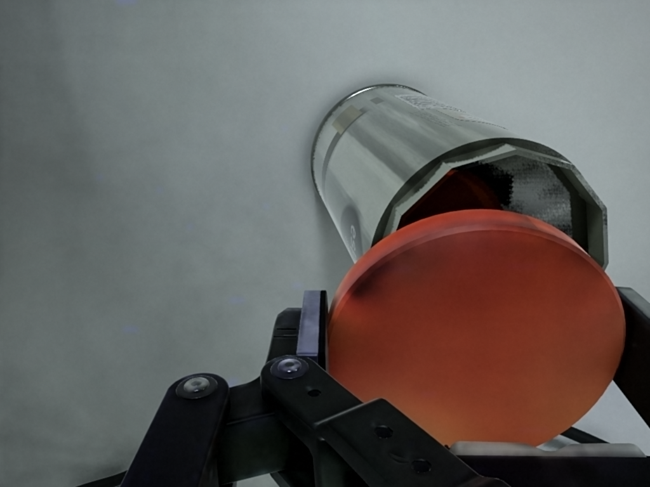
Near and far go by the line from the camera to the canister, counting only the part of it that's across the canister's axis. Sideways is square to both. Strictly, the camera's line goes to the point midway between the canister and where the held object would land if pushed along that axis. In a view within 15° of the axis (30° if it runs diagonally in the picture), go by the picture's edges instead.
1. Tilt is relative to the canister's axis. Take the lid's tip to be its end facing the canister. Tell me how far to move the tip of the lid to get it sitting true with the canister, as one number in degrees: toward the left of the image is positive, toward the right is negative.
10°
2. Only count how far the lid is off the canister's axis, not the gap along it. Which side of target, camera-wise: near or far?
Far.
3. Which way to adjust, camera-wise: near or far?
Near.
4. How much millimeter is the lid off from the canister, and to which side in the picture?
19.4 mm to the left
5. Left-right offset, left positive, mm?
19.4 mm
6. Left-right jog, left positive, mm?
-19.4 mm
